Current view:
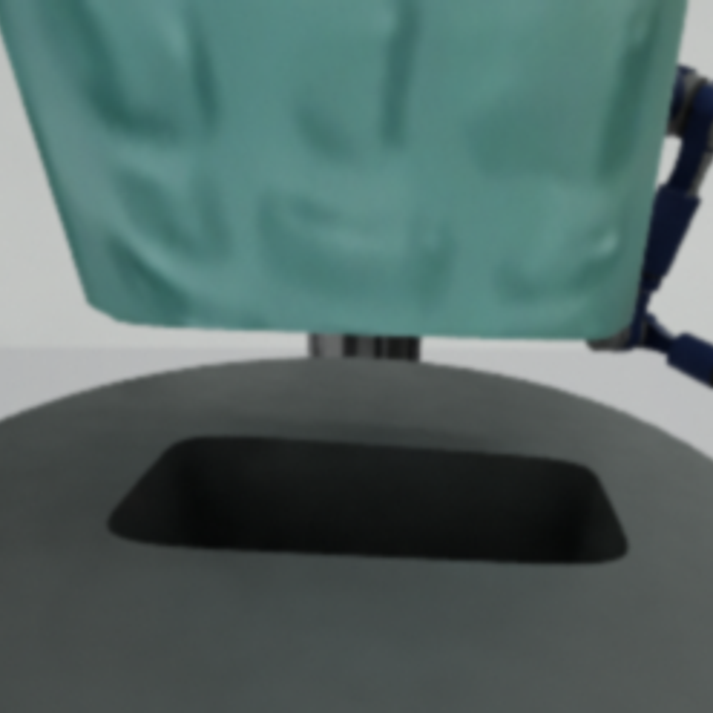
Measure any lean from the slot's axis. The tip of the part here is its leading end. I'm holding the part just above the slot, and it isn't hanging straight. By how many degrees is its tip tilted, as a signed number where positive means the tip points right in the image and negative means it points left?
4°
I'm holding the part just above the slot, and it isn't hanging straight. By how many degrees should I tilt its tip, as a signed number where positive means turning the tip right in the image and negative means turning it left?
-4°
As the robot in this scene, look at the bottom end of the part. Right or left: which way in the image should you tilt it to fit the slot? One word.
left
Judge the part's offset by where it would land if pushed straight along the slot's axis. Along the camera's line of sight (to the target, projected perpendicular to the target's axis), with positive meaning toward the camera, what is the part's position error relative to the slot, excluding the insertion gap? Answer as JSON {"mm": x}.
{"mm": -10}
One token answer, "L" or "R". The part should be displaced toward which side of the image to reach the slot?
R
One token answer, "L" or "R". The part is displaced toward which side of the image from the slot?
L
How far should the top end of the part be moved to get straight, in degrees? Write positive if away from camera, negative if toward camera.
+2°
